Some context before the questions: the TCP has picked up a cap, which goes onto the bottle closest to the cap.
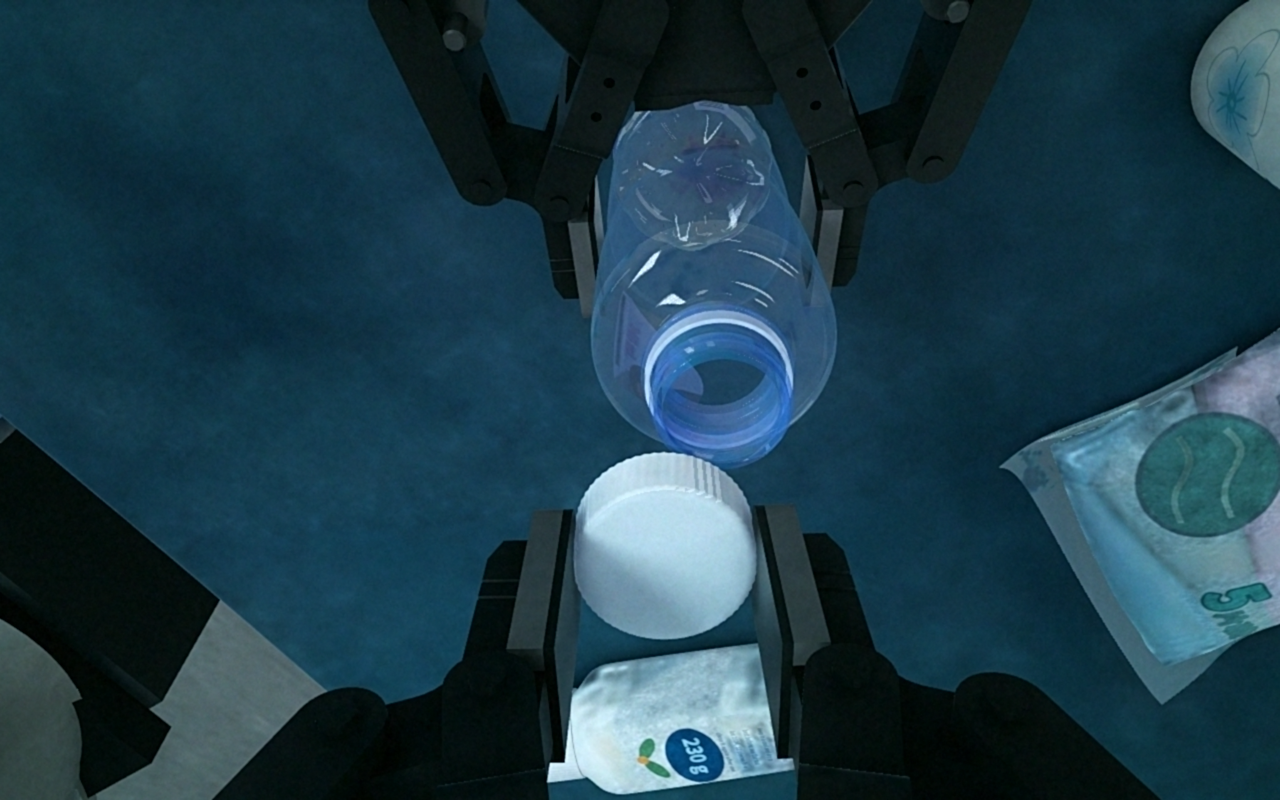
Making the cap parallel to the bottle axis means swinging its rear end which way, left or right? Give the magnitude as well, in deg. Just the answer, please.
Left, 1°
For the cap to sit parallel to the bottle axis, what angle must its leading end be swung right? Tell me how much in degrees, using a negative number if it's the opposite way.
1
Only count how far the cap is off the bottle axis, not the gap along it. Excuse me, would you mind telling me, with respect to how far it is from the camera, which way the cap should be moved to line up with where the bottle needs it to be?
Nearer the camera
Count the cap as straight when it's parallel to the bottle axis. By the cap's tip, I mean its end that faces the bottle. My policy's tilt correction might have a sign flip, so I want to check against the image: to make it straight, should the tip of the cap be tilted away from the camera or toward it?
The tip should be tilted toward the camera.
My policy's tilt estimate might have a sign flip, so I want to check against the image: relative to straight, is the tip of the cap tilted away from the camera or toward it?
The tip is tilted away from the camera.
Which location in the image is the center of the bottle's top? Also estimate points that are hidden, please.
(722, 413)
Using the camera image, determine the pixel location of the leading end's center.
(663, 529)
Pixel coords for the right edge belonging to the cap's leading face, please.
(752, 523)
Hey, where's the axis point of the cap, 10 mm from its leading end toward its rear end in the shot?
(665, 562)
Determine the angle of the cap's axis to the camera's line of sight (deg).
33°
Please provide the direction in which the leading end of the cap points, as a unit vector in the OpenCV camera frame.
[0.00, -0.43, 0.90]
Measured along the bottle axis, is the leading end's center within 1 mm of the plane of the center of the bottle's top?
No
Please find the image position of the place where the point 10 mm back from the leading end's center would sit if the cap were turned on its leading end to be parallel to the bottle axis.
(664, 565)
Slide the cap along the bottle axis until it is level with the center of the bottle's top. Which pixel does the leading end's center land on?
(661, 441)
